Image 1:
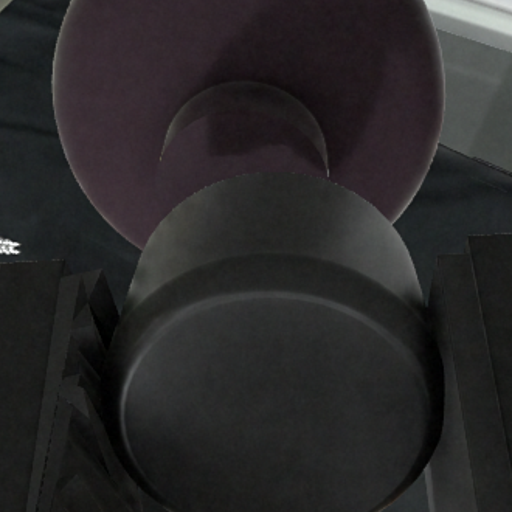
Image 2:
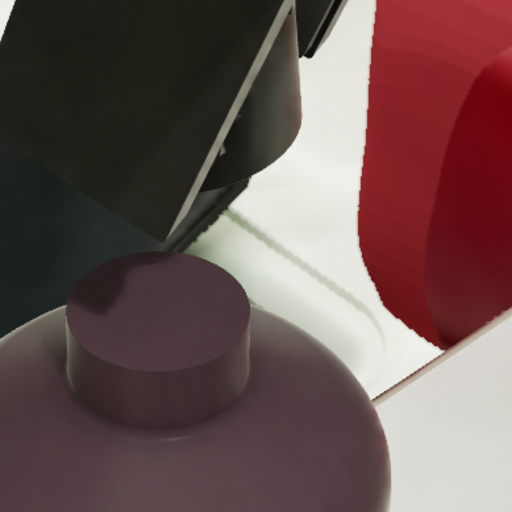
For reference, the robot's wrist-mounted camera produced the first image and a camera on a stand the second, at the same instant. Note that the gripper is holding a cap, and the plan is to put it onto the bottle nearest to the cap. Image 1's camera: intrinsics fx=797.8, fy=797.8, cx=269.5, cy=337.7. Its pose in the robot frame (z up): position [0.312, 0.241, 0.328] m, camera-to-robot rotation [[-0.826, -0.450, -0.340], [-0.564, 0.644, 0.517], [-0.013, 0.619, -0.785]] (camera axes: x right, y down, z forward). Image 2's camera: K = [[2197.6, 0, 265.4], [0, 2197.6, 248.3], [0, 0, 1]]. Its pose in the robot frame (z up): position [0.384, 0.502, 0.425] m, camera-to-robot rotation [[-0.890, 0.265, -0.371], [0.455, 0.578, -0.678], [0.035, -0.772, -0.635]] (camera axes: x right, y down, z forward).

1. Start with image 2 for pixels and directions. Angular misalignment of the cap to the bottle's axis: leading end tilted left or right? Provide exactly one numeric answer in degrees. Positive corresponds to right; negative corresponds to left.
6
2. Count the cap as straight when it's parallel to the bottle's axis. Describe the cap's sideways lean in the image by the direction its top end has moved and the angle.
Left, 6°
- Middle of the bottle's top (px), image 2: (158, 308)
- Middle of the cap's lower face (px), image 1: (275, 305)
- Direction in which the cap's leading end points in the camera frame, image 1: [0.02, -0.53, 0.85]
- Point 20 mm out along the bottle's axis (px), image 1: (236, 267)
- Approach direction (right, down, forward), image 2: [-0.03, 0.77, 0.63]
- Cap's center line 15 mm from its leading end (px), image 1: (273, 376)
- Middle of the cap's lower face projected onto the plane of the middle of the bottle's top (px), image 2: (174, 287)
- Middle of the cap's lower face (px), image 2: (176, 124)
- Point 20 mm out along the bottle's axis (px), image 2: (159, 197)
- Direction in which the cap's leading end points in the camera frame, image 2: [0.06, 0.80, 0.59]
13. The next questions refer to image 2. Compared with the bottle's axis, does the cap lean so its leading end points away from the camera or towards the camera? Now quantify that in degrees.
3° towards
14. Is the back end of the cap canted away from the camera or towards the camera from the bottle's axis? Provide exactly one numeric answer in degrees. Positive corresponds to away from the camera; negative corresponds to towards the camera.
3
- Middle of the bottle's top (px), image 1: (242, 194)
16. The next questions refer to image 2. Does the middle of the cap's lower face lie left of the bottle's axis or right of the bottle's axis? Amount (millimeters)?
2.3 mm right
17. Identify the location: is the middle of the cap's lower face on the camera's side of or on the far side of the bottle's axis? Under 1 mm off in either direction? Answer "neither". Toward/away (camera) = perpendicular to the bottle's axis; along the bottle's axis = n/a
Far side
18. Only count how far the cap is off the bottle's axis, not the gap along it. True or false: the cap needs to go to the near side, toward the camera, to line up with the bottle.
True
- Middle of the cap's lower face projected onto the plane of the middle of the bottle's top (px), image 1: (276, 192)
